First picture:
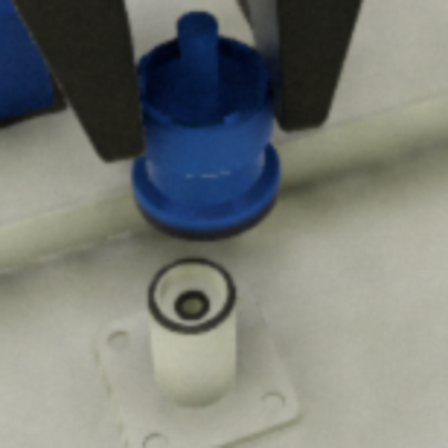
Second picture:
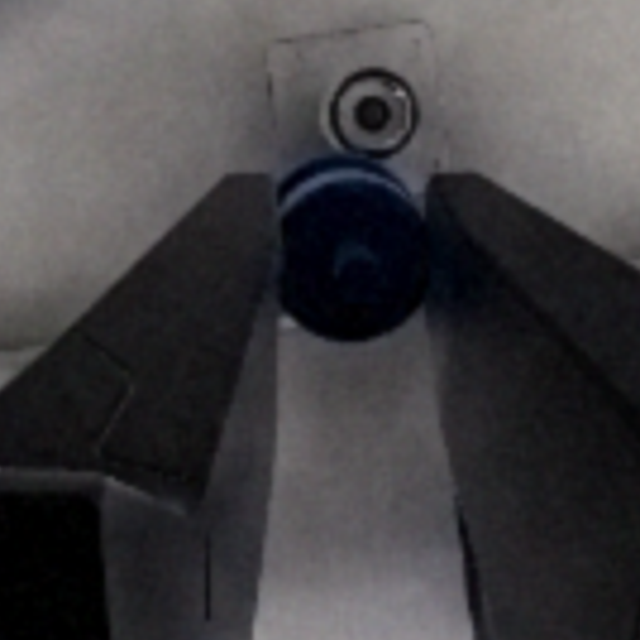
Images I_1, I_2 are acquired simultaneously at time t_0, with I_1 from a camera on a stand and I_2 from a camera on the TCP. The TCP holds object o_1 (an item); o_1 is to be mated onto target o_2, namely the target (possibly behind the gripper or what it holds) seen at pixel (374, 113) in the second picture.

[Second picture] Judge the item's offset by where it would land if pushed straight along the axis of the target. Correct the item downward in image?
No
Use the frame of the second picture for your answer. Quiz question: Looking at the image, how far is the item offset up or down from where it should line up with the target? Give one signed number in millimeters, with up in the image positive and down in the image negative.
-11 mm
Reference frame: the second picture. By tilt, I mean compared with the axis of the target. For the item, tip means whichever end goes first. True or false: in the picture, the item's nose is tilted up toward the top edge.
True
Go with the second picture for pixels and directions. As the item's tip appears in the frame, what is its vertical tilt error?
Tip tilted up
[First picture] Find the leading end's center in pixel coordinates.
(207, 188)
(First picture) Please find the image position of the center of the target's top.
(191, 292)
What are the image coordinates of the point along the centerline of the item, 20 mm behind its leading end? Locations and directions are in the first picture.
(198, 39)
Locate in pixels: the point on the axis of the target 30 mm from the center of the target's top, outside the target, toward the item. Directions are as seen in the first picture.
(181, 91)
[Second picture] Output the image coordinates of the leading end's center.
(337, 229)
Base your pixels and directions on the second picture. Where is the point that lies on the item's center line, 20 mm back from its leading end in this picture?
(358, 276)
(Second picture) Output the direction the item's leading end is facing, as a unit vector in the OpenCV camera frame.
[-0.02, -0.01, 1.00]
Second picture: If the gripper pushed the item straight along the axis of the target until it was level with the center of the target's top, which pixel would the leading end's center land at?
(336, 228)
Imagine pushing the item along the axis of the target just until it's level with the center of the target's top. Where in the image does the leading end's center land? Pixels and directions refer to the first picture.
(207, 197)
